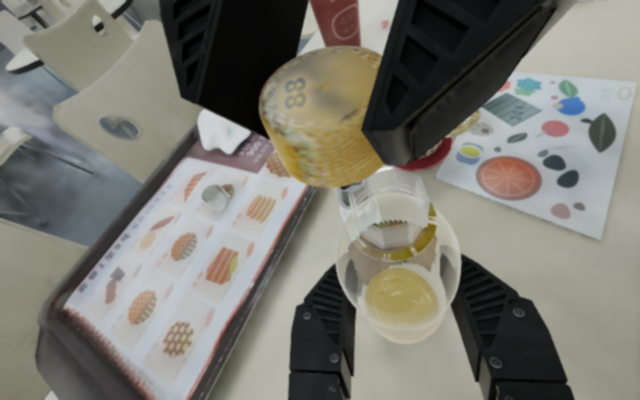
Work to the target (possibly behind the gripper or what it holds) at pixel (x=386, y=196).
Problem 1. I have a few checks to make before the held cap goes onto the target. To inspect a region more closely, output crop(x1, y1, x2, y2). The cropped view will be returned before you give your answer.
crop(220, 60, 480, 320)
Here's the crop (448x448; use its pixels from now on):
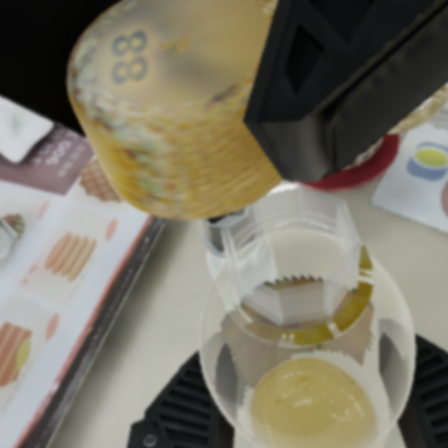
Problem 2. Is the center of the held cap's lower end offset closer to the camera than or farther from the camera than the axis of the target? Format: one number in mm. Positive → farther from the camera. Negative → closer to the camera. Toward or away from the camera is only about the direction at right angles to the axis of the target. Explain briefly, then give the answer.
Leading end at (198,137), target at (286,234)
Gap along the axis ≈ 23.7 mm
Pushed straight on, it lands at (226,222)
Its miss has a component of 24.8 px farther from the camera
Scale that way ≈ 4.36 px/mm
Offset = 24.8 / 4.36 = 5.7 mm
=> 5.7
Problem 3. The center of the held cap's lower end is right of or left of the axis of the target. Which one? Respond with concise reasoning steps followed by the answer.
Leading end at (198,137), target at (286,234)
Gap along the axis ≈ 23.7 mm
Pushed straight on, it lands at (226,222)
Its miss has a component of 56.3 px left
Scale that way ≈ 5.33 px/mm
Offset = 56.3 / 5.33 = 10.6 mm
=> left
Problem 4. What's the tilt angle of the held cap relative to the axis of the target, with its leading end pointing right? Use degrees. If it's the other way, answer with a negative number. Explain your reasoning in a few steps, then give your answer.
Leading end at (198,137)
10 mm back along its center line: (187,85)
If it were straight, that would be at (182,85)
The difference has a component of 5.7 px right
At about 7.47 px/mm, that's 5.7 / 7.47 = 0.8 mm
Its rear end leans asin(0.8 / 10) = 5° that way, so its leading end points left
=> -5
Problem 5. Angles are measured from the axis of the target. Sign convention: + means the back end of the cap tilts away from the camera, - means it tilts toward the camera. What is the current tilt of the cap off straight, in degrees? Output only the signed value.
-2
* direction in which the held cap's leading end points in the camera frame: [0.20, 0.50, 0.84]
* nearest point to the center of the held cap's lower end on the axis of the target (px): (275,146)
